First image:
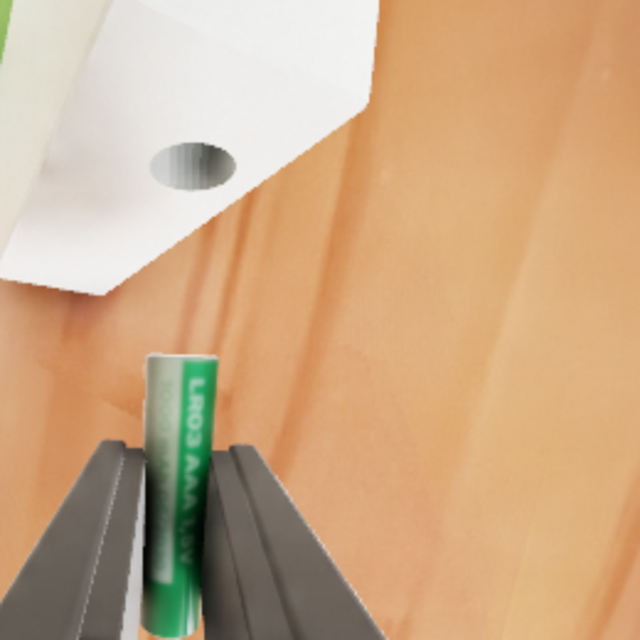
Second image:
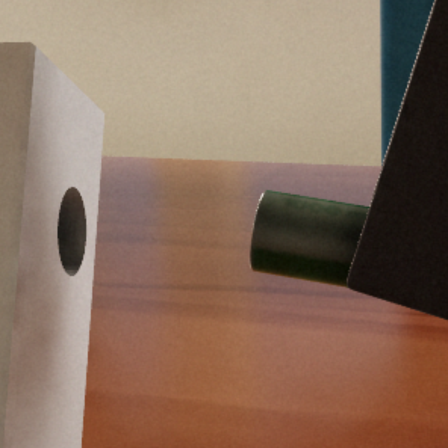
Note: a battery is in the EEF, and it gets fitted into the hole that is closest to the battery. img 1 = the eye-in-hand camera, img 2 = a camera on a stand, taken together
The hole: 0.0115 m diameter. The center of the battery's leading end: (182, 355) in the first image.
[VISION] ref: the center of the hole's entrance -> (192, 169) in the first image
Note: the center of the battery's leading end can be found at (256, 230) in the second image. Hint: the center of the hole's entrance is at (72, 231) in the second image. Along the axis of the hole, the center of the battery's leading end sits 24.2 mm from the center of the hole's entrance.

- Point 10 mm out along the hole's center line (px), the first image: (188, 248)
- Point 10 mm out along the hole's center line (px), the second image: (147, 232)
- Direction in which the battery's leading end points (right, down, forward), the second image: [-0.98, -0.17, 0.12]
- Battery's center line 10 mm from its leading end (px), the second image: (335, 243)
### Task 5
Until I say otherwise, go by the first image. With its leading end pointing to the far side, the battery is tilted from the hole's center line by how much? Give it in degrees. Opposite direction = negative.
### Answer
-9
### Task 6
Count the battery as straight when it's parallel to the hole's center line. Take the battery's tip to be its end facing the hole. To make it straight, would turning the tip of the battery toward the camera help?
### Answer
No
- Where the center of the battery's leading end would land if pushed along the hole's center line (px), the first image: (192, 166)
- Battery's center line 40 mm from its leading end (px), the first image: (169, 605)
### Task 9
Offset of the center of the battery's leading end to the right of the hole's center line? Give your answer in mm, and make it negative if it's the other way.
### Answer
0
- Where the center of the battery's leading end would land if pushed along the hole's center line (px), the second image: (72, 228)
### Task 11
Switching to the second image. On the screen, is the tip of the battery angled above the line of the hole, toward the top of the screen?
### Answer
Yes
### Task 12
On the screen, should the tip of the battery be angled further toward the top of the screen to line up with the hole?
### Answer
No
